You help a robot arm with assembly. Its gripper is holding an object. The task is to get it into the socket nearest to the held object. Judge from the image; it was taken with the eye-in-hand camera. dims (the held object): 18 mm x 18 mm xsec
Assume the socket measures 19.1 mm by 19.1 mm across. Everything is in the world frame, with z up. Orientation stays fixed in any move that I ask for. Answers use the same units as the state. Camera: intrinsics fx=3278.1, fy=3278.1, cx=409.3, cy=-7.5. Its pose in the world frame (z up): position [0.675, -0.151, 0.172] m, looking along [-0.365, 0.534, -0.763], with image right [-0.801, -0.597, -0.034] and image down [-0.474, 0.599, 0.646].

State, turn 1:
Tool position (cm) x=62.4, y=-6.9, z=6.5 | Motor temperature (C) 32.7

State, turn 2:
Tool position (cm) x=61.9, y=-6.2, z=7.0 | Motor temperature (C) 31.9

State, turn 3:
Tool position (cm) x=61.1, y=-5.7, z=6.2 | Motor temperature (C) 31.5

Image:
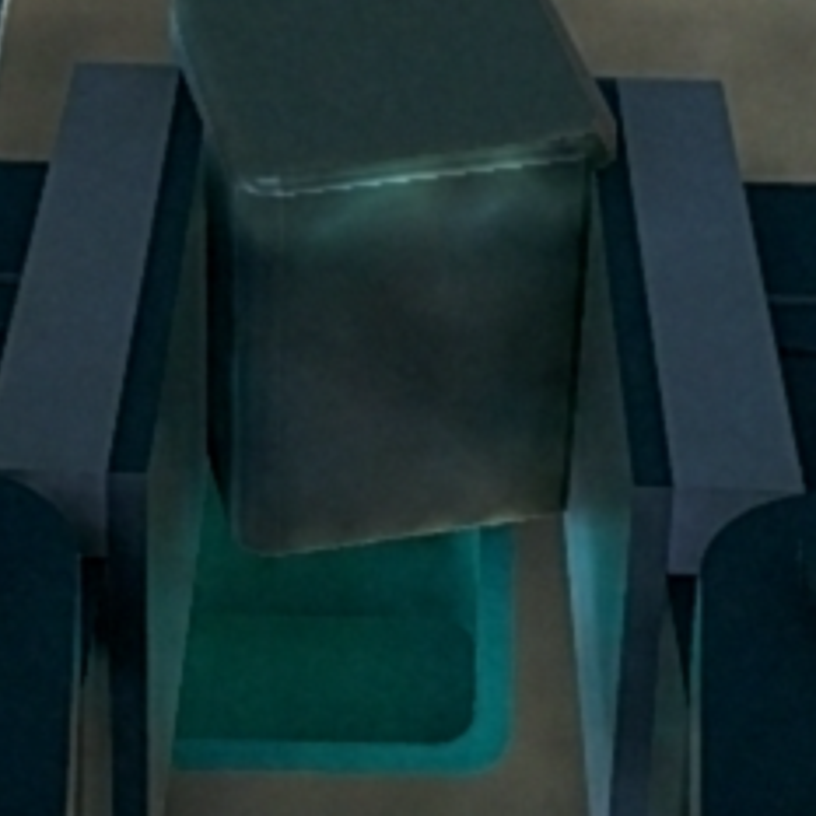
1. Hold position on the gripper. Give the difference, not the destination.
x=0.0, y=0.0, z=0.0
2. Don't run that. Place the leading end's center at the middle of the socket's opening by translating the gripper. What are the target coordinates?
x=60.7, y=-4.4, z=6.2
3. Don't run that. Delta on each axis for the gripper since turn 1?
x=-1.3, y=1.2, z=-0.3
